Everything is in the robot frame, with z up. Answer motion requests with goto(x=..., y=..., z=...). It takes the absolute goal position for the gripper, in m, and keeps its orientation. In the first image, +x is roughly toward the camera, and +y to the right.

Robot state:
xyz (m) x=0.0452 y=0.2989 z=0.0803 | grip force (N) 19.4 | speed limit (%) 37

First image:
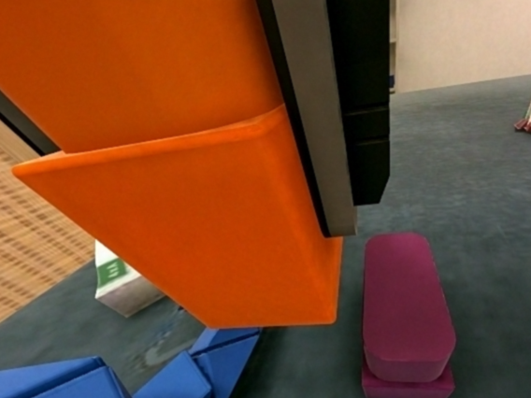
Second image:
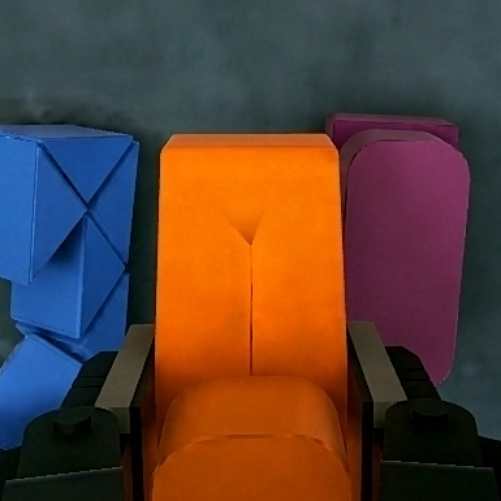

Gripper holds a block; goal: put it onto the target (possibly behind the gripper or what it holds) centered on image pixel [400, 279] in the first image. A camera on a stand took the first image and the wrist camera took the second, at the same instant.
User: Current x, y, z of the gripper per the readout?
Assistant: x=0.0452 y=0.2989 z=0.0803
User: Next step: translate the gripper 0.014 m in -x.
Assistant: goto(x=0.0312, y=0.2989, z=0.0803)
